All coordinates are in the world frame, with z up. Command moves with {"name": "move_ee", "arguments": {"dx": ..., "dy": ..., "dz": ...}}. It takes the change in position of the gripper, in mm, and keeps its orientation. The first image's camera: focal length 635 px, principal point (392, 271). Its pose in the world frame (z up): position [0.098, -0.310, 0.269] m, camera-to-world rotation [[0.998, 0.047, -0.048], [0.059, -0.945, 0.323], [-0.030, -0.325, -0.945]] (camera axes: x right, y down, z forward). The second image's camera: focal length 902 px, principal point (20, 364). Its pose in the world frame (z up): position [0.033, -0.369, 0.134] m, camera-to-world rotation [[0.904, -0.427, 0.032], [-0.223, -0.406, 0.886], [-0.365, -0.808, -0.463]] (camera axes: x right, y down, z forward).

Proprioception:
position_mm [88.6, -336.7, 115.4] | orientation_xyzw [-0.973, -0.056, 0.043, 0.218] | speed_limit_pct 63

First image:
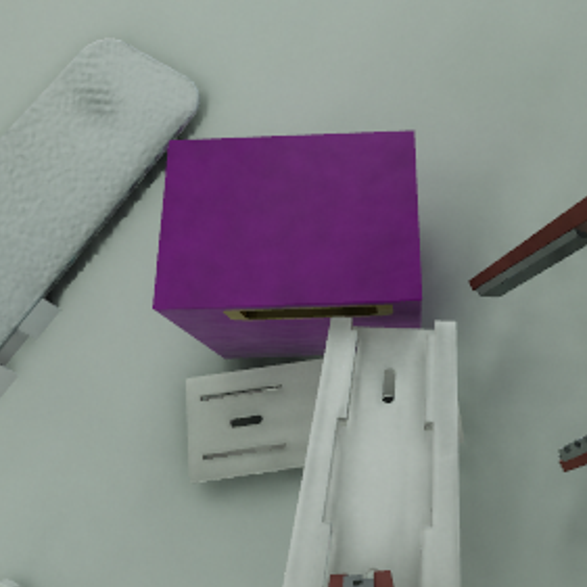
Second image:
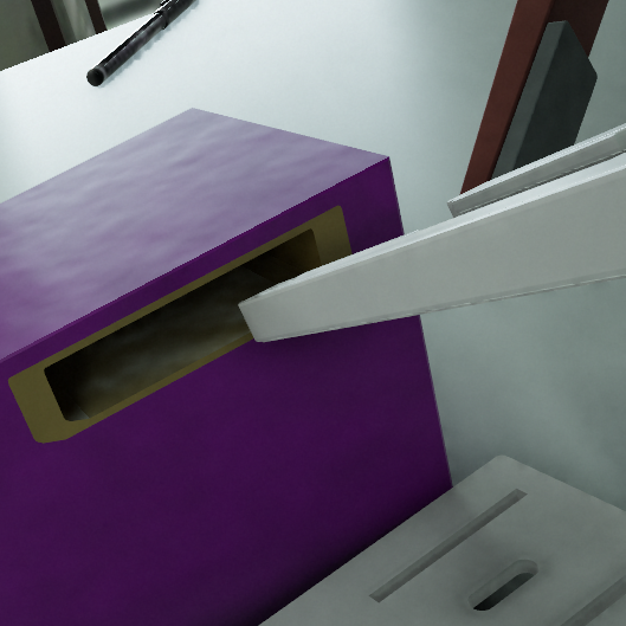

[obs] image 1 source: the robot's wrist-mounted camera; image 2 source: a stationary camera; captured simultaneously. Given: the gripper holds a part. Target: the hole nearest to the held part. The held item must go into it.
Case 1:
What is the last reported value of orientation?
[-0.973, -0.056, 0.043, 0.218]

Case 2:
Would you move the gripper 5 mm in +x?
{"name": "move_ee", "arguments": {"dx": 5.0, "dy": 0.0, "dz": 0.0}}
